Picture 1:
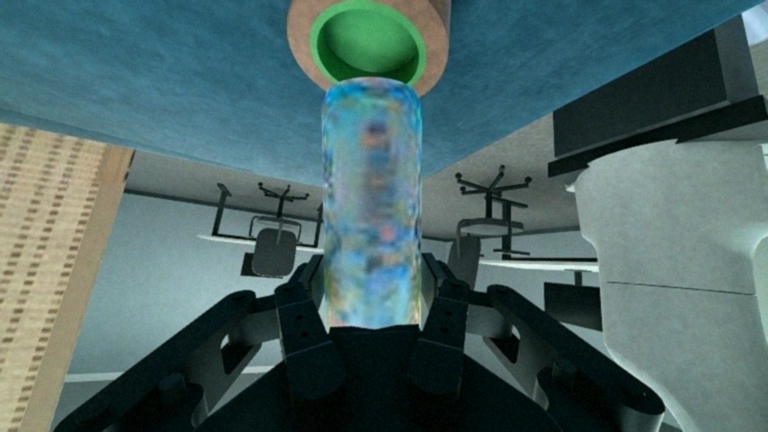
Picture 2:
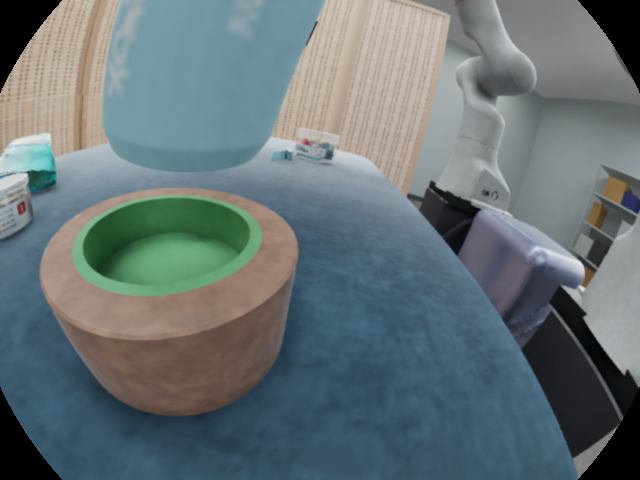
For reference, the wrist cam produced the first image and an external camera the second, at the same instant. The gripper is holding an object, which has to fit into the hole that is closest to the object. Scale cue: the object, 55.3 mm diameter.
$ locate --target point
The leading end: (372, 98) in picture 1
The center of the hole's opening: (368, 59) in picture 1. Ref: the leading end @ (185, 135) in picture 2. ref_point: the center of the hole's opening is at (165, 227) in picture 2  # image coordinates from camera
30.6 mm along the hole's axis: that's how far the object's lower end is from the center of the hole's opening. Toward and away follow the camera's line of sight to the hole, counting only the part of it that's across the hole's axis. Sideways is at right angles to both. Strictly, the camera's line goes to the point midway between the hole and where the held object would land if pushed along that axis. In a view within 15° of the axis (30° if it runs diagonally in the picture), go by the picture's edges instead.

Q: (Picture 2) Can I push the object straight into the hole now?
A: Not yet. Tilt the object's tail end 2° left and 15° to the far side, pivoting on its leading end. Move the object 7 mm left and 4 mm to the near side. Then guide it straight in.
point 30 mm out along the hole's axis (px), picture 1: (362, 103)
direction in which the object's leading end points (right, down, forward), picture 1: [0.00, -1.00, -0.05]
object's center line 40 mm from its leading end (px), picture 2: (216, 12)
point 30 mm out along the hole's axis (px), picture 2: (164, 138)
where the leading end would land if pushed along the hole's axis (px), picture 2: (183, 221)
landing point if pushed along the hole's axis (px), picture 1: (377, 52)
